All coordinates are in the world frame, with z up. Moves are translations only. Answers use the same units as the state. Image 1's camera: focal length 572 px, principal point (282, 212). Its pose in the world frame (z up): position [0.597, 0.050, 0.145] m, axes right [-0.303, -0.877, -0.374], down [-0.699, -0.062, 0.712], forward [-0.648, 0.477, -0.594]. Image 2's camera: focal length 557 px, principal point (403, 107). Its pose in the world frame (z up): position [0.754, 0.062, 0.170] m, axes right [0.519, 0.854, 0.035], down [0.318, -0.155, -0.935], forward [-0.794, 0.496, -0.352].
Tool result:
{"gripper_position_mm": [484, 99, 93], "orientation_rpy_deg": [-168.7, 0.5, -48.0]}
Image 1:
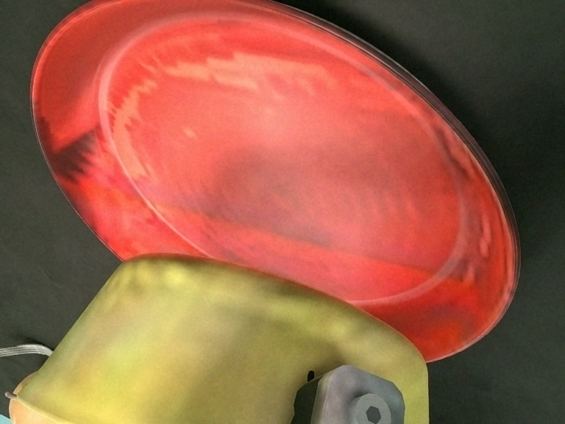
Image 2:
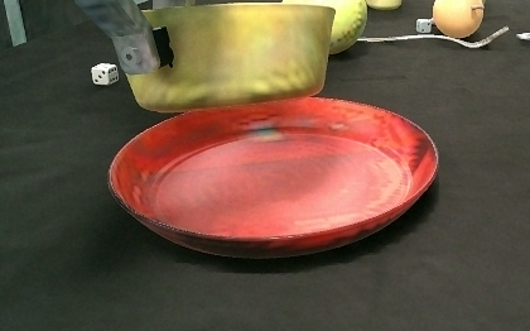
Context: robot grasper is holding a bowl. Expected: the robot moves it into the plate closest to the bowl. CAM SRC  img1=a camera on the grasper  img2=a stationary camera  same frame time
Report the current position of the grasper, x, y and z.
[484, 99, 93]
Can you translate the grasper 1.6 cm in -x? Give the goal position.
[468, 99, 93]
